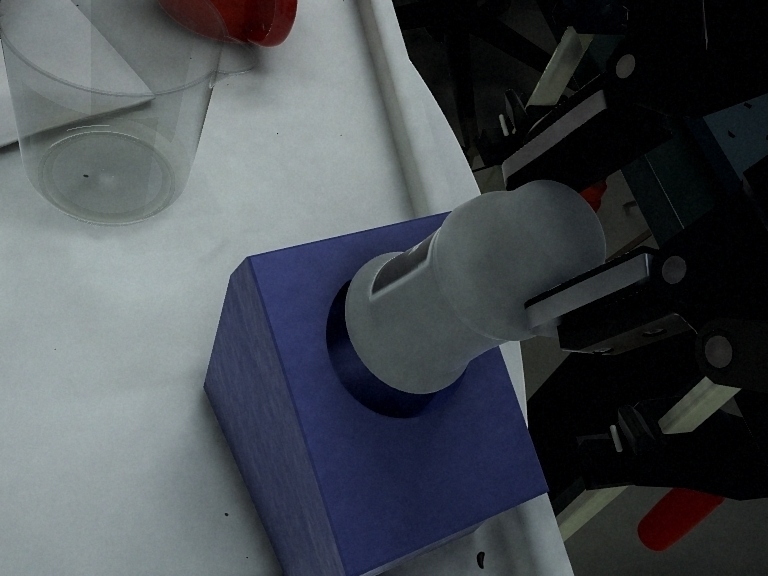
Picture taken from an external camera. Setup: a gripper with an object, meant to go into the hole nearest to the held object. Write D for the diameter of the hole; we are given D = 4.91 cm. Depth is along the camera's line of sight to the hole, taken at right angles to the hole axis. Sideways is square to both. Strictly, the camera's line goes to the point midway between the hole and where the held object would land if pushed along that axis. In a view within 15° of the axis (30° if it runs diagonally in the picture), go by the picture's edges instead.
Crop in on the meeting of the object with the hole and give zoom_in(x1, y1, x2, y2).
zoom_in(230, 120, 620, 510)
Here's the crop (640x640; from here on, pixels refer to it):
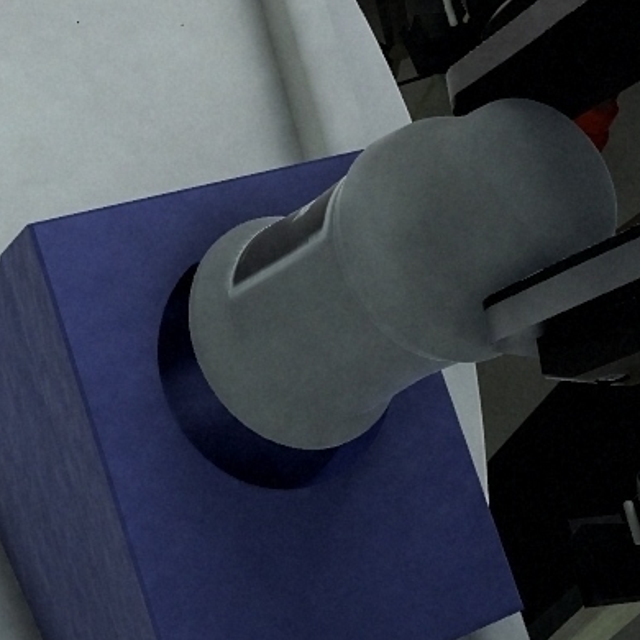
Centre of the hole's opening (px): (279, 359)
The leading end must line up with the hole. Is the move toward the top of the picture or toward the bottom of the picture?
Down
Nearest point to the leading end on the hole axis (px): (301, 349)
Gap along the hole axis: 9.6 mm
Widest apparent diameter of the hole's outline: 259 px
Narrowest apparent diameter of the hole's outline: 229 px
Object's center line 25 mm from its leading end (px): (369, 287)
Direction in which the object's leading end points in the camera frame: [-0.50, 0.34, 0.80]
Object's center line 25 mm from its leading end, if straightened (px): (356, 302)
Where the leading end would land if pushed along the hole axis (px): (271, 344)
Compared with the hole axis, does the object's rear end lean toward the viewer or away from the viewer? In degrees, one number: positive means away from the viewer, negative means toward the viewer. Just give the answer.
+9
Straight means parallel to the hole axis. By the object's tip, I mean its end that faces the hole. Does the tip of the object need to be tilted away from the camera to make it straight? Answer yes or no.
yes
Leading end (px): (292, 333)
